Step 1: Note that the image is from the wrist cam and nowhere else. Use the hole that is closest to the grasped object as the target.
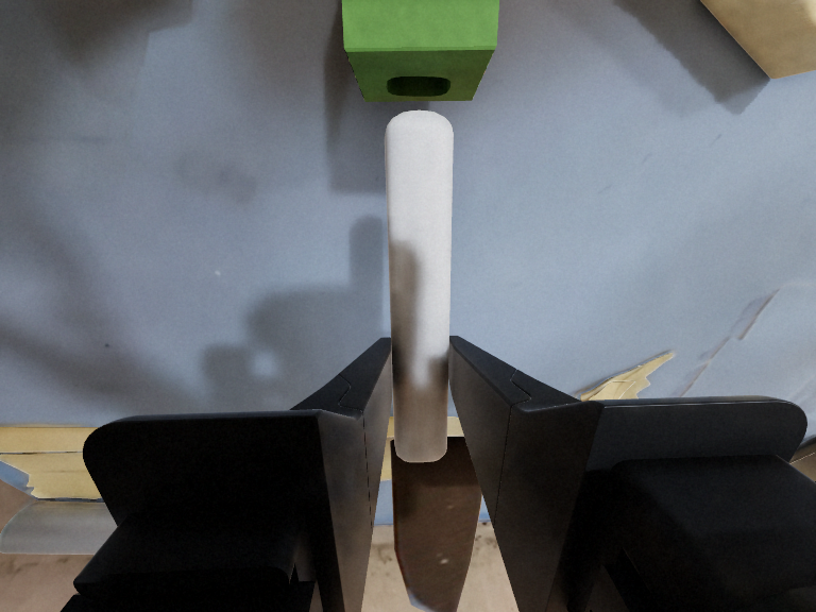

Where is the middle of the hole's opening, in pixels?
(418, 87)

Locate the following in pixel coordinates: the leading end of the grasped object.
(418, 112)

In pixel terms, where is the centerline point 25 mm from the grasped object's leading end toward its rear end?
(418, 204)

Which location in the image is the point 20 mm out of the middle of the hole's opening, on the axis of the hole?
(418, 154)

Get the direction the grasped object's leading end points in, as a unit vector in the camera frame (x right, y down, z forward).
[-0.01, -0.97, -0.26]

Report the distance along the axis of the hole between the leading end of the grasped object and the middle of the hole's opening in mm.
11.8 mm

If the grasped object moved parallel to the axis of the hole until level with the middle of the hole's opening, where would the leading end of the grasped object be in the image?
(418, 64)

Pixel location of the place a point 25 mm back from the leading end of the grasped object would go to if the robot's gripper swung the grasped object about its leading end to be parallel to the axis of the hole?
(417, 204)

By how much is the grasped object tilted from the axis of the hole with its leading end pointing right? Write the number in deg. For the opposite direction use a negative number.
-1

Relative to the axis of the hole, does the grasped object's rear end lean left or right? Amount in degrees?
1° right

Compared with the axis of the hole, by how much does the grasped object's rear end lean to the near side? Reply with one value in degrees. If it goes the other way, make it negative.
-1

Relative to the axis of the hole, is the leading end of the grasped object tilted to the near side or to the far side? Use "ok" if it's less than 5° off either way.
ok

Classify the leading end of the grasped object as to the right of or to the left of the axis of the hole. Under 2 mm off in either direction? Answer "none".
none

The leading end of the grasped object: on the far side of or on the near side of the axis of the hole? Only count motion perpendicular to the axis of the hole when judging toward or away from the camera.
near side
